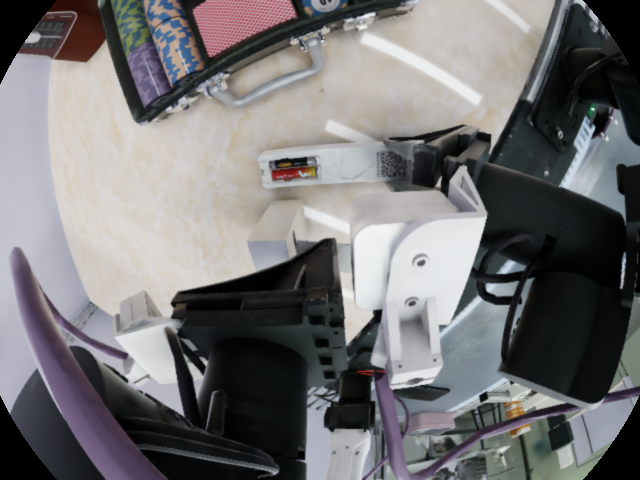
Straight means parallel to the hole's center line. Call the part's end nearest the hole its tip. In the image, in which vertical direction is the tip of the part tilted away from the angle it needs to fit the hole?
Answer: Up
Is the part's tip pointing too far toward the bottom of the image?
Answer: No
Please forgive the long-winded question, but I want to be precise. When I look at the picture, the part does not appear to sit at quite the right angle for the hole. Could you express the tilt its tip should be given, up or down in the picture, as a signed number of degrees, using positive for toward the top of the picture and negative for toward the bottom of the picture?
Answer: -6°
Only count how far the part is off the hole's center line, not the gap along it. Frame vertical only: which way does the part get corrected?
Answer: Toward the top
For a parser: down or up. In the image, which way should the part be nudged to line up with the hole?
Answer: up
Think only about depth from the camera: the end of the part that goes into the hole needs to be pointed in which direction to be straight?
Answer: Toward the camera
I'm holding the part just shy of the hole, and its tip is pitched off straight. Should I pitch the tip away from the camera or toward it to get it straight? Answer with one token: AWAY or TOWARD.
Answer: TOWARD
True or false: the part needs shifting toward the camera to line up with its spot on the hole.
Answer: False
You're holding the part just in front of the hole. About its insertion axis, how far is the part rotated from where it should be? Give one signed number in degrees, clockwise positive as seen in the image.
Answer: +21°
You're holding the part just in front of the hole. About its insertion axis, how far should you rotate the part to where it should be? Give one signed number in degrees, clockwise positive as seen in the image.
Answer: -21°
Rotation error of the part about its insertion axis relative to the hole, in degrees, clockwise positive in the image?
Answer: +21
